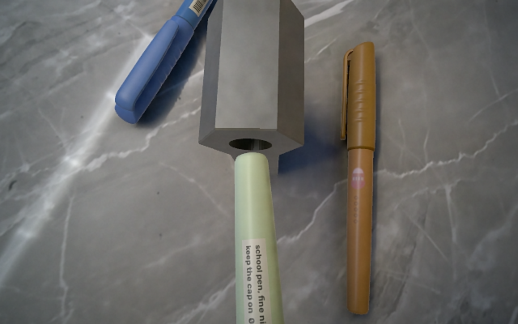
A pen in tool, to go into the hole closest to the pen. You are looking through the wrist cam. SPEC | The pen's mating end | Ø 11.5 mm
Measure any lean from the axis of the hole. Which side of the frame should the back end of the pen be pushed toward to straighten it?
Left

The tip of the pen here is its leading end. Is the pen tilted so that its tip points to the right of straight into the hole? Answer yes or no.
no

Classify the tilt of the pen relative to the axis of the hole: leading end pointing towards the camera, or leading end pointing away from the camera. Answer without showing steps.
away

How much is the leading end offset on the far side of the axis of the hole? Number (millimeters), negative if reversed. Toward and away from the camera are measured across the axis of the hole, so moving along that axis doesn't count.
-10

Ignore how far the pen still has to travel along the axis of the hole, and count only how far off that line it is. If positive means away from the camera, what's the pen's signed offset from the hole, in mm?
-10 mm

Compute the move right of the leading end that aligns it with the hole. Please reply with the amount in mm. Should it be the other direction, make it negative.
0

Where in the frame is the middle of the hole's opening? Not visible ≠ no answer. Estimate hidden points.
(250, 144)

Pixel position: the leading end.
(250, 156)

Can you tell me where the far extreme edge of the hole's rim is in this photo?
(250, 150)

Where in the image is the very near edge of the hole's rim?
(250, 138)

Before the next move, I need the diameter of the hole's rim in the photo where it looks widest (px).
44 px

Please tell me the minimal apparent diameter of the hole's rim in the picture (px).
12 px

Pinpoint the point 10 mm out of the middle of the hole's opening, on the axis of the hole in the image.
(249, 174)

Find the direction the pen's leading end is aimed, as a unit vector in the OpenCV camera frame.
[-0.06, -0.93, 0.36]

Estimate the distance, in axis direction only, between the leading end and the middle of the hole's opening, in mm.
6 mm

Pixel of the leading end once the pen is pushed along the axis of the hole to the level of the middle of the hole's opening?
(251, 136)
